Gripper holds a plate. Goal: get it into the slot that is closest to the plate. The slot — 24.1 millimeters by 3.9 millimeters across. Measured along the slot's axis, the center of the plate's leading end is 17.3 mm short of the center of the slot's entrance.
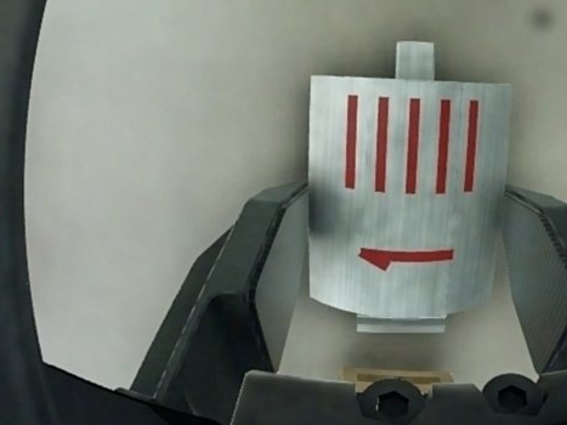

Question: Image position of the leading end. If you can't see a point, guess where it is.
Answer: [400, 329]
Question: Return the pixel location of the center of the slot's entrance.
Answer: [399, 379]
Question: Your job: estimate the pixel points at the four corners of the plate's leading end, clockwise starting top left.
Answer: [357, 325], [442, 326], [444, 332], [356, 331]
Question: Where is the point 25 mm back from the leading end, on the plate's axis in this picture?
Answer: [405, 251]
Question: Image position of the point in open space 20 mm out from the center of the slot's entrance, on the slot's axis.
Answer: [410, 323]
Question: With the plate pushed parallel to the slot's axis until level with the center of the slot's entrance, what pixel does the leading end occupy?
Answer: [391, 378]
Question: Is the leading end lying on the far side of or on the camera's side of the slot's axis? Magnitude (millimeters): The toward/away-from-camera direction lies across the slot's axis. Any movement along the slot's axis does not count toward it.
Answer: 0 mm
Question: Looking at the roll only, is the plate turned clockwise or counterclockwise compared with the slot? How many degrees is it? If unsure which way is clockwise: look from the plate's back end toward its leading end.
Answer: 4 degrees clockwise
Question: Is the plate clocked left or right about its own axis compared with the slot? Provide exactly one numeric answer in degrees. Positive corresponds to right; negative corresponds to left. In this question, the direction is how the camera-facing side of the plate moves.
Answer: -4
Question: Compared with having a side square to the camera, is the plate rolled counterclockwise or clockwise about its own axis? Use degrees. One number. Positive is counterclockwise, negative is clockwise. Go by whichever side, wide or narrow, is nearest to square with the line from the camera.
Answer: 5
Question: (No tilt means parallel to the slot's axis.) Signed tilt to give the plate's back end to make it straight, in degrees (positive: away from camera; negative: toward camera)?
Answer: +8°
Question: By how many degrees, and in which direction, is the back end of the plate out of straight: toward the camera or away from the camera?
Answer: 8°, toward the camera
